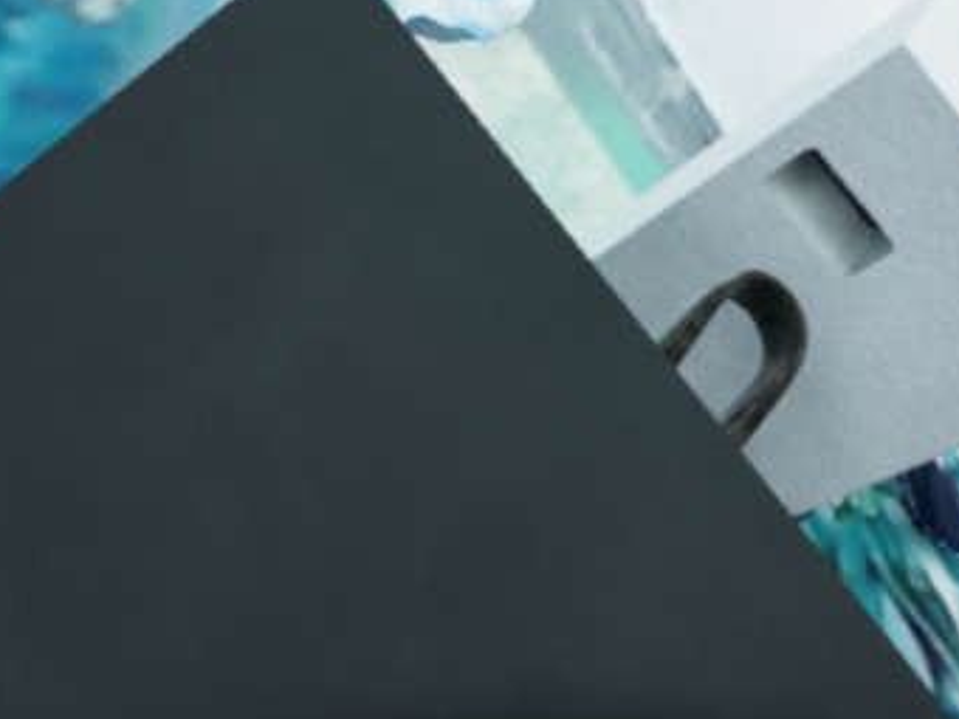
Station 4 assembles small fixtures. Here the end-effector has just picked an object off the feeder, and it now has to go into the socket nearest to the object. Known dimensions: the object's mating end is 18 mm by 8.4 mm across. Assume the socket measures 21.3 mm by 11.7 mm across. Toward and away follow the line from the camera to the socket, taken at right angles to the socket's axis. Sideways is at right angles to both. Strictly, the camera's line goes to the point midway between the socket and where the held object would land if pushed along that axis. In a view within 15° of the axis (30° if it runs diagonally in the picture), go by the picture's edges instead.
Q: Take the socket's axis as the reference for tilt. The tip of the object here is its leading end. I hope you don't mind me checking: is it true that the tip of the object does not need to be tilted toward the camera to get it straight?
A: Yes
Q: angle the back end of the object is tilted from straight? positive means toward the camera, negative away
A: -4.6°
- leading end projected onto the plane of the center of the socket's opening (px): (829, 219)
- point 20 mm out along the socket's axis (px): (783, 281)
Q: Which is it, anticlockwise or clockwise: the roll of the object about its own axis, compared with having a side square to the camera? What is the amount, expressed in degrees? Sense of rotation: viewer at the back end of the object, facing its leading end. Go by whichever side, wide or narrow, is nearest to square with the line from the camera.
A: 17.5° clockwise
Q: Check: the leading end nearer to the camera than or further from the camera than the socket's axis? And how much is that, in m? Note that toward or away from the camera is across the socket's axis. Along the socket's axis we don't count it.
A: 0.0006 m further
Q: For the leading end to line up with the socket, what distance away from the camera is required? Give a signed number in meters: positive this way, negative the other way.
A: -0.0006
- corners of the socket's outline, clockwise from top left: (759, 180), (813, 144), (898, 249), (842, 281)
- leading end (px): (773, 301)
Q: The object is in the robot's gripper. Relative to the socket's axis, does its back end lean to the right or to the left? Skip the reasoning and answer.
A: left
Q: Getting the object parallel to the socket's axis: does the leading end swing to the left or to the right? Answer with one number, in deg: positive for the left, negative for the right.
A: +4.6
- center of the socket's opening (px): (828, 214)
